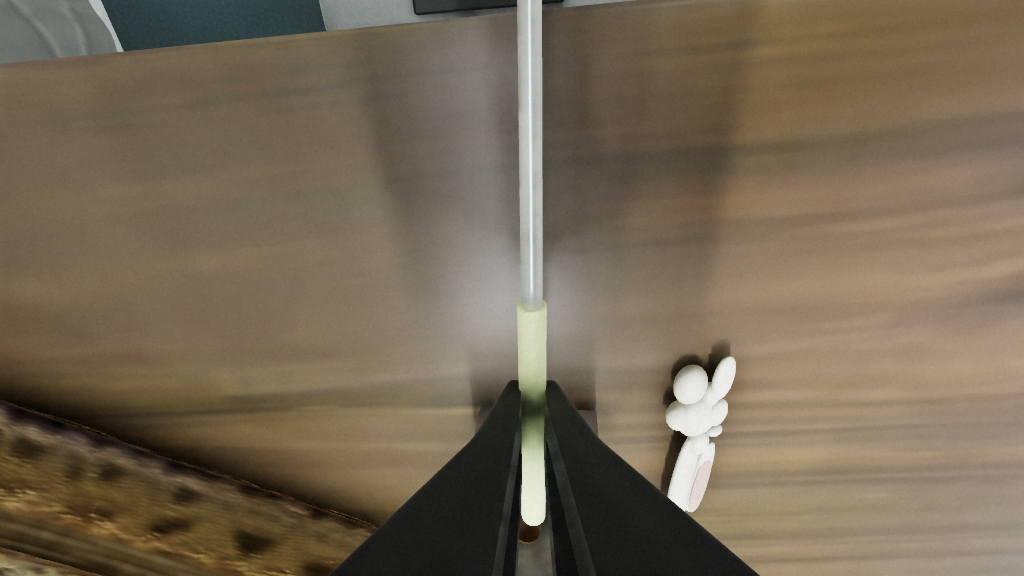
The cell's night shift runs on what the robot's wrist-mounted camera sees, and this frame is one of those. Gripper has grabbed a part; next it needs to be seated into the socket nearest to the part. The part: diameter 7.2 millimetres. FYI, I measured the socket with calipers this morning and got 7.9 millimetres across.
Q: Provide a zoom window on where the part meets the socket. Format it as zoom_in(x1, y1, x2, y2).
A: zoom_in(490, 440, 610, 560)
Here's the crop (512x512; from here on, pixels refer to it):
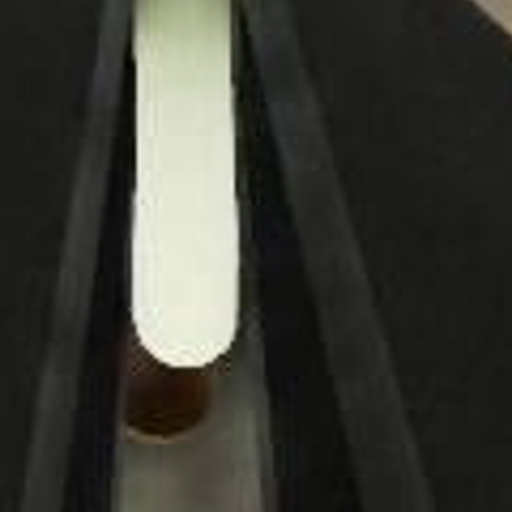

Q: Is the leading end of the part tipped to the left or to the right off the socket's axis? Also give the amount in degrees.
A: 0°

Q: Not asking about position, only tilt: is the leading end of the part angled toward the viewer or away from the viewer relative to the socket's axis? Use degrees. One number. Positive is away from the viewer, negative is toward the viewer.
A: 4

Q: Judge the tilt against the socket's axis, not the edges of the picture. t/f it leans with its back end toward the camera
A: true

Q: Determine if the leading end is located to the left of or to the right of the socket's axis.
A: Right

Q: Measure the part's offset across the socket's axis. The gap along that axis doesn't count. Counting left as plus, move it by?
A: 1.8 mm
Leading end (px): (185, 332)
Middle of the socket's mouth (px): (160, 384)
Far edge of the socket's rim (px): (160, 332)
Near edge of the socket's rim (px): (161, 438)
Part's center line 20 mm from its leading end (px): (184, 162)
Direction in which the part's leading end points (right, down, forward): [0.03, 0.84, 0.54]
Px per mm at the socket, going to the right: 13.6
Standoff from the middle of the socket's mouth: 6.4 mm
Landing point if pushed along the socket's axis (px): (185, 387)
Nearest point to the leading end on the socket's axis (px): (159, 329)
